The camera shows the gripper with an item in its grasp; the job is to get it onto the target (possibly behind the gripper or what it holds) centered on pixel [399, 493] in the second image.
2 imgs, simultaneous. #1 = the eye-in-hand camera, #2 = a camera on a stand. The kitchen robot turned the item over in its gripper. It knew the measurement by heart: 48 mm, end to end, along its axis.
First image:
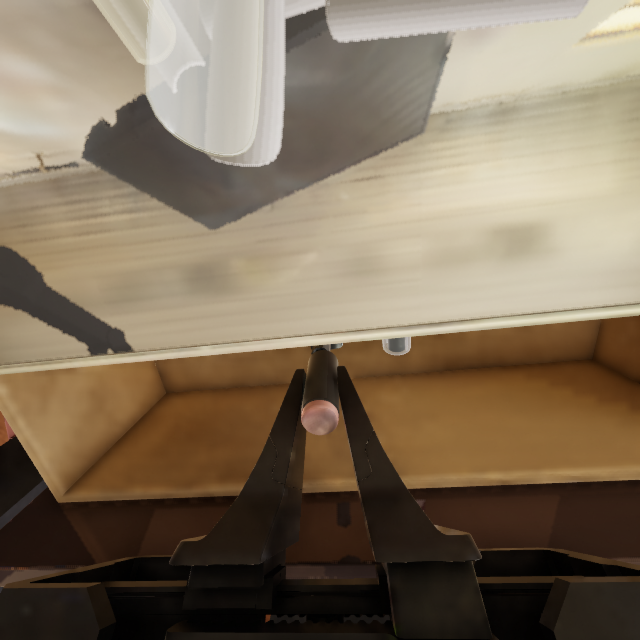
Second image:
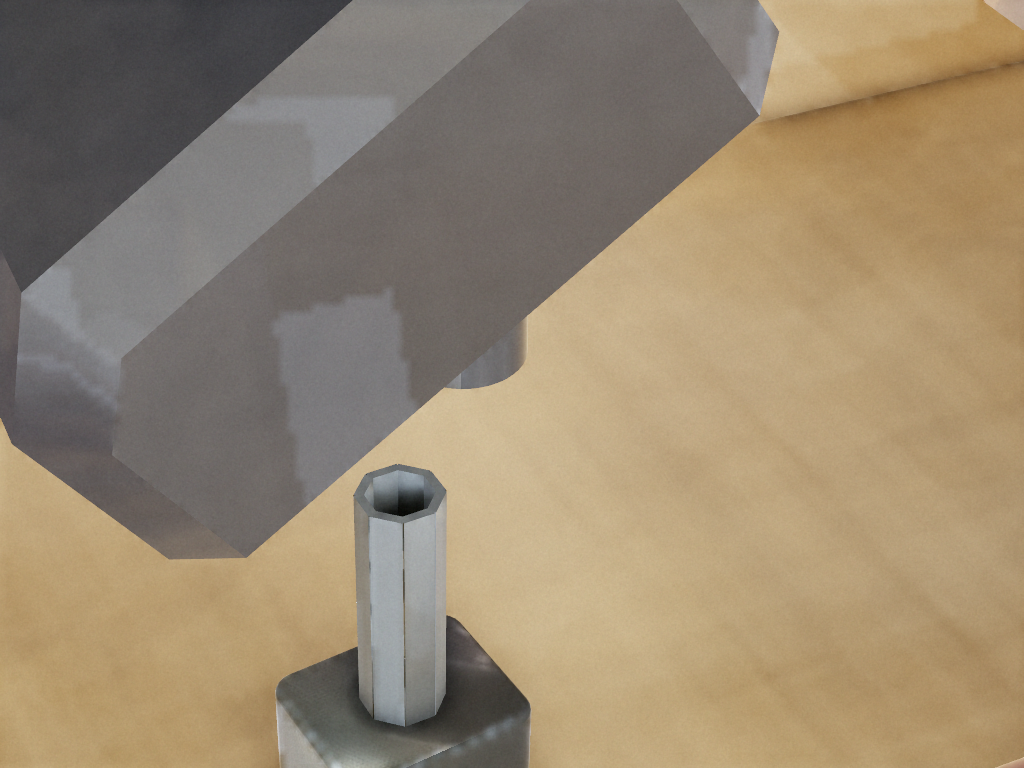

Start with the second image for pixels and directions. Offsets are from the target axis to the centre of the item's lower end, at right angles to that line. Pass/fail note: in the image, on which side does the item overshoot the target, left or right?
Right
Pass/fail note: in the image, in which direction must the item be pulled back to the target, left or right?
Left
